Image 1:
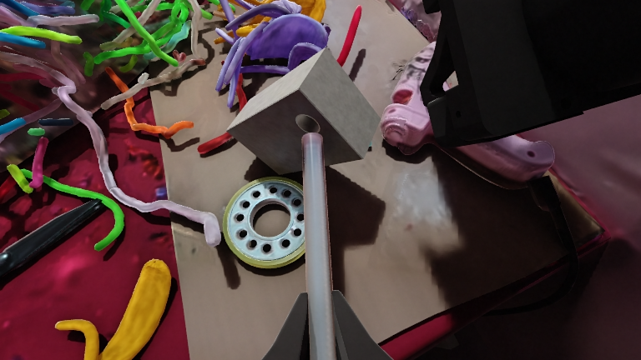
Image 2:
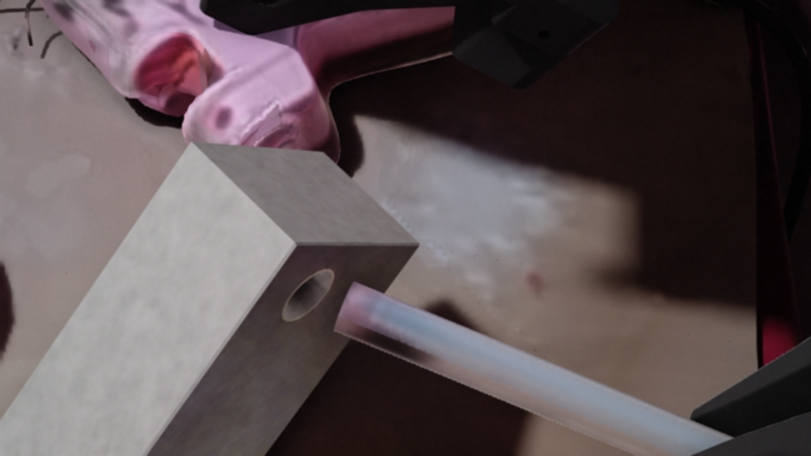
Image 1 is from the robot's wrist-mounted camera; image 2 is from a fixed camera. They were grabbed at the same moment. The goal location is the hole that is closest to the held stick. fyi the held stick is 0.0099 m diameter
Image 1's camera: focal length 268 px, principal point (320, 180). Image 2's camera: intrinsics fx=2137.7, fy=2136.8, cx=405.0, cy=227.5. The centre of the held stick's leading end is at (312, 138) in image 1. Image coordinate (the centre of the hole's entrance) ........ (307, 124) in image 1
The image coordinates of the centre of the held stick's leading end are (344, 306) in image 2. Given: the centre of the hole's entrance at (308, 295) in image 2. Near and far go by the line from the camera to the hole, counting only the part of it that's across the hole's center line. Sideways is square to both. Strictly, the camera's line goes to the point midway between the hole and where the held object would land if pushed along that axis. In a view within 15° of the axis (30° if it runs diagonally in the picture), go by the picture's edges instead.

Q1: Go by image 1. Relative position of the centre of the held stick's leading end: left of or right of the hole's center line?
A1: Right
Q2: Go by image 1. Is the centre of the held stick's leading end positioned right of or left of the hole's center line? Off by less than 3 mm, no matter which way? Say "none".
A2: Right
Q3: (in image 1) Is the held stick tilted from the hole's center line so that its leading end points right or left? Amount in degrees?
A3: Left, 27°
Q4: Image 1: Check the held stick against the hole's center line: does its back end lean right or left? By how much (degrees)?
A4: Right, 27°
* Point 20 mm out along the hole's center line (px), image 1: (288, 156)
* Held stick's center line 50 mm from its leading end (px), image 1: (317, 245)
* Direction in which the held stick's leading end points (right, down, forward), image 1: [-0.05, -0.92, 0.39]
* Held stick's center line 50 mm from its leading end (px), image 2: (593, 408)
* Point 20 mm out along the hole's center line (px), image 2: (380, 366)
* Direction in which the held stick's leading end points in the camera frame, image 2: [-0.92, -0.38, 0.07]
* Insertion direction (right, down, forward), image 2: [-0.68, -0.64, 0.37]
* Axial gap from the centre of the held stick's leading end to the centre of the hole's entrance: 5.0 mm
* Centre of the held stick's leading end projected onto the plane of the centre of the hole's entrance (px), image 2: (326, 288)
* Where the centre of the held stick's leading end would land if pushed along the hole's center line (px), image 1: (316, 130)
